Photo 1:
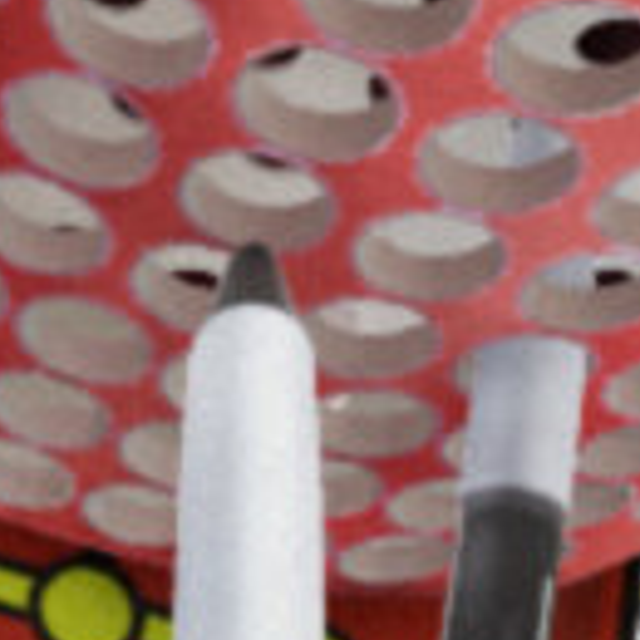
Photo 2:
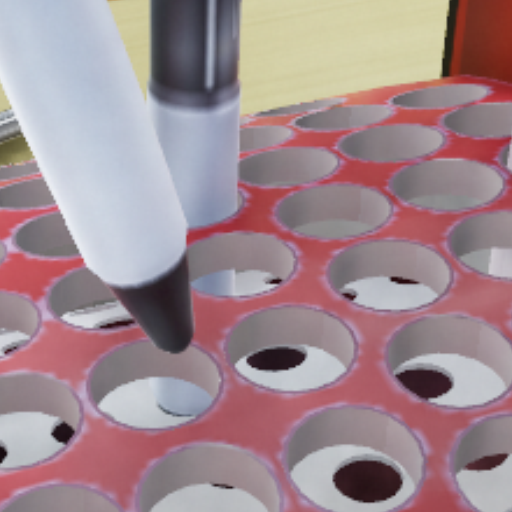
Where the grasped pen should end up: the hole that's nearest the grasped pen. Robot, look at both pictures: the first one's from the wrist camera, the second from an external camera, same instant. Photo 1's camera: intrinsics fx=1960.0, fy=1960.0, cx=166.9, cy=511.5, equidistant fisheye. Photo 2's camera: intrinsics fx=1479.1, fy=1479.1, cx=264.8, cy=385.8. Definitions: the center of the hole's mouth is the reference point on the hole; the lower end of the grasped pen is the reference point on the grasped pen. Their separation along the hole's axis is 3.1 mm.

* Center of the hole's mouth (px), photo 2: (156, 383)
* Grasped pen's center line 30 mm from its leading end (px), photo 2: (74, 92)
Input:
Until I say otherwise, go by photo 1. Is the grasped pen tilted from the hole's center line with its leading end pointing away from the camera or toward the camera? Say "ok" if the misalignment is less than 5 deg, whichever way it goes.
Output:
Away
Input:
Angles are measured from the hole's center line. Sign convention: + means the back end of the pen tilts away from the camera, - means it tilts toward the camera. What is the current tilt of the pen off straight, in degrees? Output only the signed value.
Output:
-14
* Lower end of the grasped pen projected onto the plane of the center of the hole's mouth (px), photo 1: (258, 224)
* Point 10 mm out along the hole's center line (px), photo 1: (236, 295)
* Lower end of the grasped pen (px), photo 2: (178, 345)
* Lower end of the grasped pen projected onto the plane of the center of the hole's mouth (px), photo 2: (179, 369)
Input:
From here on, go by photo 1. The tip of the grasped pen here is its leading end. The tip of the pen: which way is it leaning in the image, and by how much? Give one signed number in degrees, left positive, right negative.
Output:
7°
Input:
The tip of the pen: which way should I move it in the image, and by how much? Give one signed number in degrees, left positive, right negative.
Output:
-7°
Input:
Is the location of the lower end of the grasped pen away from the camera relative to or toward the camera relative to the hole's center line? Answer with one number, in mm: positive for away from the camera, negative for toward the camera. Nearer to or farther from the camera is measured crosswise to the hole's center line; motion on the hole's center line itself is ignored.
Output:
3
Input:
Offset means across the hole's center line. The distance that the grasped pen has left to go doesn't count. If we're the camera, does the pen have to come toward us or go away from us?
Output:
toward us
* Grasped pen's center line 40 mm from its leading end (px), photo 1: (248, 610)
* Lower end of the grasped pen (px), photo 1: (252, 252)
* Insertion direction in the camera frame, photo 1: [0.18, -0.86, 0.47]
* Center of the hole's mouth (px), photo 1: (255, 202)
